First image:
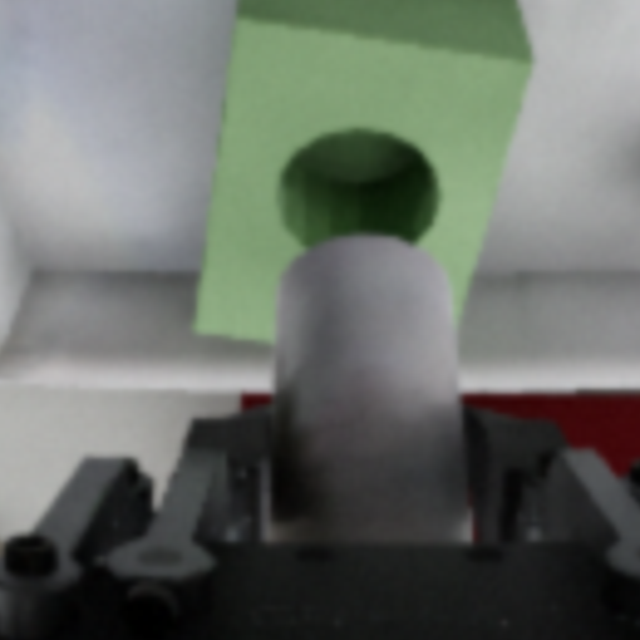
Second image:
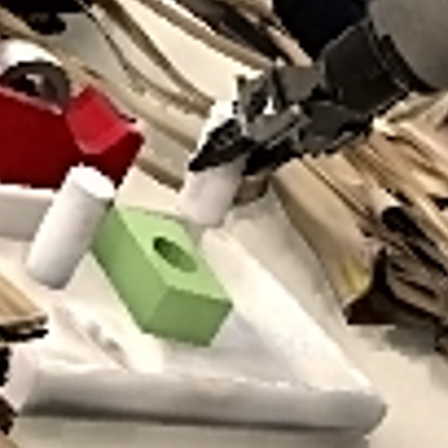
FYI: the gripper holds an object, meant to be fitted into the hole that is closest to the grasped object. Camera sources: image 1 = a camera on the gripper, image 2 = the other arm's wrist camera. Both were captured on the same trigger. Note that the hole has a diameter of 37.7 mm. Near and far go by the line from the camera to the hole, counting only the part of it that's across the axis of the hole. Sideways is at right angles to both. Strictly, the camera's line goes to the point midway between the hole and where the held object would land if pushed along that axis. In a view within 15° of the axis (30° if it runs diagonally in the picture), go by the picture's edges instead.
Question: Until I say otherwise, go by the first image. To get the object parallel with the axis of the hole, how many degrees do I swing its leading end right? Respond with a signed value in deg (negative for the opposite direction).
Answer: 0.3

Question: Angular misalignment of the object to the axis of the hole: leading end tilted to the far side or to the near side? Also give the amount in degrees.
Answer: Near side, 9.5°

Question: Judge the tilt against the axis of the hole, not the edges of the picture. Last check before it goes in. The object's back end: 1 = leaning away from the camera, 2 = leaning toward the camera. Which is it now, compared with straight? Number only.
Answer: 1

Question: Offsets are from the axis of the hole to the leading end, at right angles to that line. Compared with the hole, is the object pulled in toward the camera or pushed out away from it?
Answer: Pulled in

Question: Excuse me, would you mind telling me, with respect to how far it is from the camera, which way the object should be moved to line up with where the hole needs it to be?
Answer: Farther from the camera

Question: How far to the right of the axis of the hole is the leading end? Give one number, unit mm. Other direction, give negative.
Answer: 0.8

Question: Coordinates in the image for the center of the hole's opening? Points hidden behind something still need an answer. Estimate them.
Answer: [358, 198]

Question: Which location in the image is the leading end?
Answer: [363, 286]

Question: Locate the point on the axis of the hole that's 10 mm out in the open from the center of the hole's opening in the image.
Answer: [358, 224]

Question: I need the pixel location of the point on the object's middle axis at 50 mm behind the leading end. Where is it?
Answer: [368, 494]

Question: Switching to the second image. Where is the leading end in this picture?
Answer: [199, 217]

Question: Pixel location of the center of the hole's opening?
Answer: [174, 255]

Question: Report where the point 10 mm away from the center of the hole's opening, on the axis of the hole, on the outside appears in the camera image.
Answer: [181, 243]

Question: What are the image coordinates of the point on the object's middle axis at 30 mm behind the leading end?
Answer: [214, 177]

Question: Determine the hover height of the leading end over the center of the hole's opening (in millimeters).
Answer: 34.8 mm

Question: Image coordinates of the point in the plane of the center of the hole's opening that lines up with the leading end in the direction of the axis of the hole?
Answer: [176, 257]

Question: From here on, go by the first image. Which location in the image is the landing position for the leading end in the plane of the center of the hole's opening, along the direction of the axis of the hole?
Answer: [361, 189]

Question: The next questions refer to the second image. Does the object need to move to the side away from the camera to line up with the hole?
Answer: Yes
